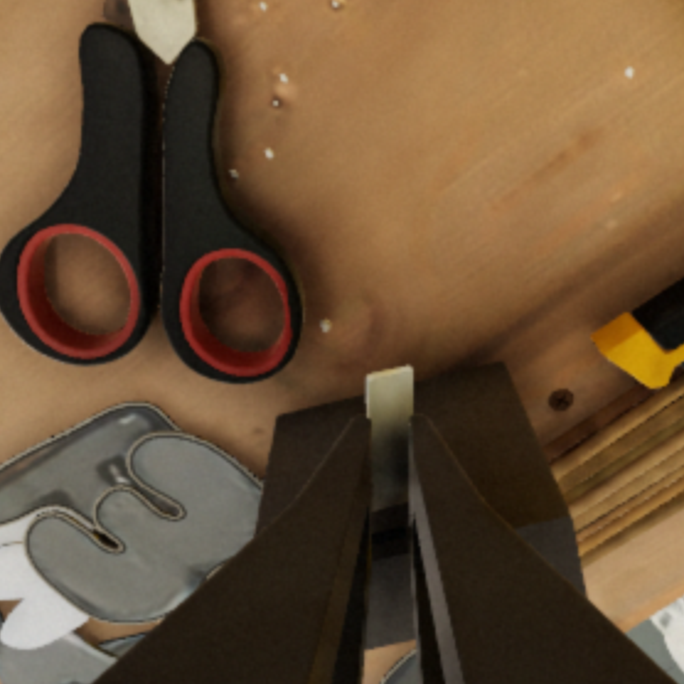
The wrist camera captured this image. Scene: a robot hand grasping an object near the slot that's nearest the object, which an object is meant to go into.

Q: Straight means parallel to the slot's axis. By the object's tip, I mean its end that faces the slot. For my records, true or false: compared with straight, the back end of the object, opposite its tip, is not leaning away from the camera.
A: True

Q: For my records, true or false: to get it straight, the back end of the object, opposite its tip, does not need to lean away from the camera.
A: False

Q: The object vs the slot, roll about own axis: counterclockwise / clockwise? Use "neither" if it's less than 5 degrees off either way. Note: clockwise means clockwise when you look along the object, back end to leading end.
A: counterclockwise

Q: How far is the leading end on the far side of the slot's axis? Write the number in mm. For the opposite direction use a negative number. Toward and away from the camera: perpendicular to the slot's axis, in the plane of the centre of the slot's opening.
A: 3.8

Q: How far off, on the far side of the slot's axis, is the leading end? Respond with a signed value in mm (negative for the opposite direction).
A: 3.8

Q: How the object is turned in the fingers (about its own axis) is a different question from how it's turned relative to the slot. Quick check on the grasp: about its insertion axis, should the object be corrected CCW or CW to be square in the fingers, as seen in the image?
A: CW

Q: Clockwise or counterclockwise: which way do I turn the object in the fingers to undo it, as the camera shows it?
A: clockwise

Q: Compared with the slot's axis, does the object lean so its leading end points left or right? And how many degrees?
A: 13 degrees left
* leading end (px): [390, 504]
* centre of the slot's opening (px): [381, 537]
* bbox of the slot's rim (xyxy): [356, 525, 406, 548]
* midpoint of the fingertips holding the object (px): [391, 442]
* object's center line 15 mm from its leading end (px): [389, 440]
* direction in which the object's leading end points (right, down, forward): [0.02, 0.93, 0.35]
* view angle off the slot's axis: 43 degrees
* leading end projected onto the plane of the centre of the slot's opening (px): [394, 514]
